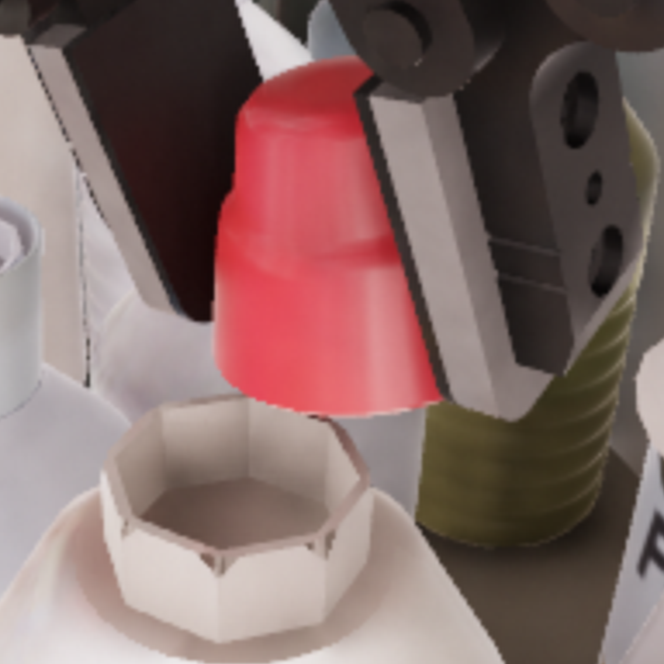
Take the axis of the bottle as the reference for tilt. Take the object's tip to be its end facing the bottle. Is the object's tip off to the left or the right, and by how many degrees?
The right, 10°

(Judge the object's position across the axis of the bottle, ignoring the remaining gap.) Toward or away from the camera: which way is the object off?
Away from the camera

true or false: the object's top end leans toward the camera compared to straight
false

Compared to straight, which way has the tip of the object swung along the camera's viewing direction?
Toward the camera

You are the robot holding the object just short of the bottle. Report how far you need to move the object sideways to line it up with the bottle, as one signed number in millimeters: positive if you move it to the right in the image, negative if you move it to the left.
-14.0 mm

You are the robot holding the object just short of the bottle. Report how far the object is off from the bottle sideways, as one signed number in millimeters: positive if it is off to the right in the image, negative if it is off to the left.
+14.0 mm
